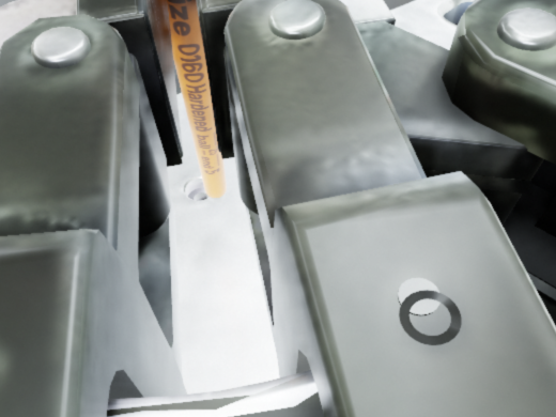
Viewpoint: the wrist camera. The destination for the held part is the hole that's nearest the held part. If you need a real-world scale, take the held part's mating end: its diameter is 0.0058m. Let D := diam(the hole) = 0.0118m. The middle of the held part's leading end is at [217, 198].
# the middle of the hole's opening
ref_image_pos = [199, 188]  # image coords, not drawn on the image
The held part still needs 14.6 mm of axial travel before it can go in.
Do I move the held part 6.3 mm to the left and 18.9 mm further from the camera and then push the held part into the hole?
No. Swing the held part's upper end 21 degrees further from the camera, pivoting on its leading end. Then make that move, and push it straight in.
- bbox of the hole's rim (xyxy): [184, 177, 213, 199]
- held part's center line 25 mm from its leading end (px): [213, 173]
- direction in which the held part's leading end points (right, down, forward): [0.00, 0.21, 0.98]
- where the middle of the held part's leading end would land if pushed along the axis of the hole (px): [221, 222]
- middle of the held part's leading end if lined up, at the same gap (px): [194, 163]
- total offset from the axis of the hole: 20.0 mm
